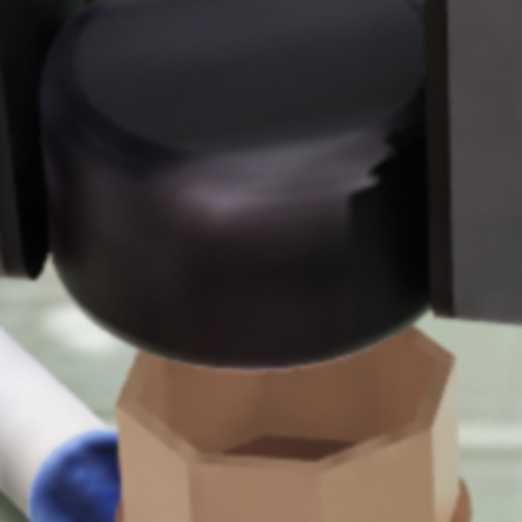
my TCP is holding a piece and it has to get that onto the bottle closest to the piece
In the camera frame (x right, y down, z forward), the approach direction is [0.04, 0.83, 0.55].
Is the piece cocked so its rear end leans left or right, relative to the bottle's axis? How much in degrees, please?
Right, 1 deg
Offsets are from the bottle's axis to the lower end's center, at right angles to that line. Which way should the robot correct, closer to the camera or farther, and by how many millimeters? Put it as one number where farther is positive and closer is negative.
-4.6 mm
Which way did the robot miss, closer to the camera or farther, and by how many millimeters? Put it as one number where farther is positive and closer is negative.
+4.6 mm
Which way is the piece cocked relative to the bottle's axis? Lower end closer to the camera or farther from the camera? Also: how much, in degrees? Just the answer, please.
Farther, 4 deg
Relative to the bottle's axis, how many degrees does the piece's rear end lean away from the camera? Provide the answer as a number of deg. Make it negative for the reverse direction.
-4
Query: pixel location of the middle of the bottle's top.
[284, 379]
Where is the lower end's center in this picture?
[259, 259]
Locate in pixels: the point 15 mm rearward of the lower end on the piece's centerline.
[253, 85]
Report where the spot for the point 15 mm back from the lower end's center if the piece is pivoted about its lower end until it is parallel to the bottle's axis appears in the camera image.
[249, 77]
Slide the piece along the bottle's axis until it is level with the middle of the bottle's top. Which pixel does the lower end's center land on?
[264, 345]
